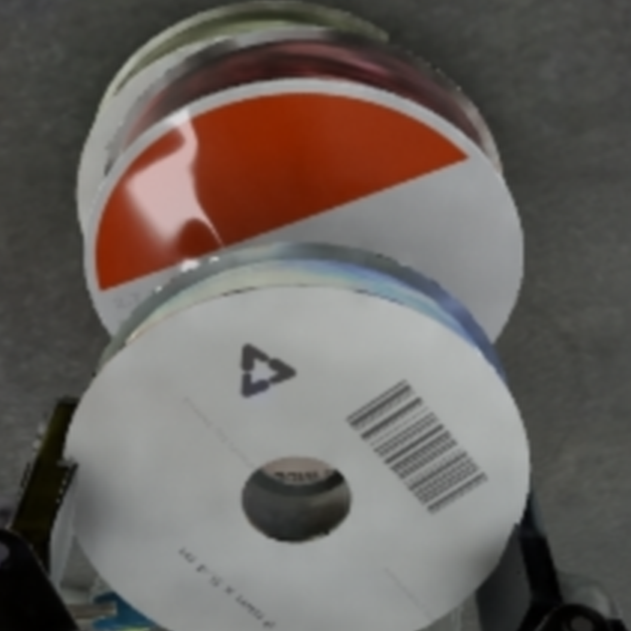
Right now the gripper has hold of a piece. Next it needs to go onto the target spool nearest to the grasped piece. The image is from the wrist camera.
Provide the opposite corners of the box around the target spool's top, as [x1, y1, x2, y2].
[82, 84, 524, 427]
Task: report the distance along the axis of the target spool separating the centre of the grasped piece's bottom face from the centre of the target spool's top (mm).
40.8
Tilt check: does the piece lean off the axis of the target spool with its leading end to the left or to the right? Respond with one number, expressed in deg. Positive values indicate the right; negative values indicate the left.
-1
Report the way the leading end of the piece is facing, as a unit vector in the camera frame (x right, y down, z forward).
[0.04, -0.29, 0.96]
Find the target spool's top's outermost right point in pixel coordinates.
(522,282)
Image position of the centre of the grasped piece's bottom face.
(299,441)
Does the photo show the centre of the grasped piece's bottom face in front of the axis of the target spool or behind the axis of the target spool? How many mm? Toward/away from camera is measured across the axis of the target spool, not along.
6.3 mm behind
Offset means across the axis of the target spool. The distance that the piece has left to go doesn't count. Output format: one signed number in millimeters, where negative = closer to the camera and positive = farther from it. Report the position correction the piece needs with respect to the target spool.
-6.3
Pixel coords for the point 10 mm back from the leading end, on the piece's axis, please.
(299,470)
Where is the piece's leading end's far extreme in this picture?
(295,596)
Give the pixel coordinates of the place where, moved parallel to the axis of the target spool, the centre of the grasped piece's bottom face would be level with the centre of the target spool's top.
(302,303)
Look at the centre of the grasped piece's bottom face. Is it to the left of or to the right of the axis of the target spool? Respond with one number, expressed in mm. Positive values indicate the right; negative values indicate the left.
-0.2
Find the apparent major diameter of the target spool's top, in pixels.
442
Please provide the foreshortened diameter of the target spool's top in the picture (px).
343
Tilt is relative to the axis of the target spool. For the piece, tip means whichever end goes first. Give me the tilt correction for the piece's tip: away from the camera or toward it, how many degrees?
Toward the camera, 16°
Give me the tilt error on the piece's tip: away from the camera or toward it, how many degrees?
Away from the camera, 16°
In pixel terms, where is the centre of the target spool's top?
(303,281)
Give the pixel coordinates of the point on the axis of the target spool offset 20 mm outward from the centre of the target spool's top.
(302,343)
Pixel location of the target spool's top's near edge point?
(305,81)
